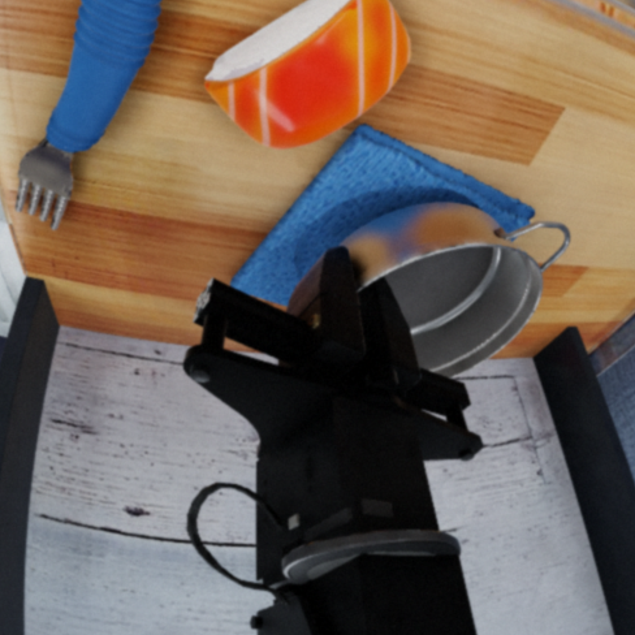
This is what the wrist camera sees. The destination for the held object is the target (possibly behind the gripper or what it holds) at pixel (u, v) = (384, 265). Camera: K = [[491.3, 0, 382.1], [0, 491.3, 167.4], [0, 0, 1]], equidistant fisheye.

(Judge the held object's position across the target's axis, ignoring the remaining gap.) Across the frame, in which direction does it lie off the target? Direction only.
right
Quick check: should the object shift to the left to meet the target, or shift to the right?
It should shift to the left.
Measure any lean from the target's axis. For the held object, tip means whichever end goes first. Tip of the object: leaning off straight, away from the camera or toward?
Away
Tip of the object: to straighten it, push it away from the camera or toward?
Toward
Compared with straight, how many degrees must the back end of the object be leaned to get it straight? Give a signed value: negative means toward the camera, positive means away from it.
+5°
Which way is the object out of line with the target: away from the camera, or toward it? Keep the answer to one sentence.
It is out of line toward the camera.
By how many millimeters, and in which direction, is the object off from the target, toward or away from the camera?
1.8 mm toward the camera
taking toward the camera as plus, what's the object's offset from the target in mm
+1.8 mm
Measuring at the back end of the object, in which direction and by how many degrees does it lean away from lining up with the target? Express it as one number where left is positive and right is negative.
-9°
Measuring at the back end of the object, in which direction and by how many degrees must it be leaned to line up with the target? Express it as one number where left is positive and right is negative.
+9°
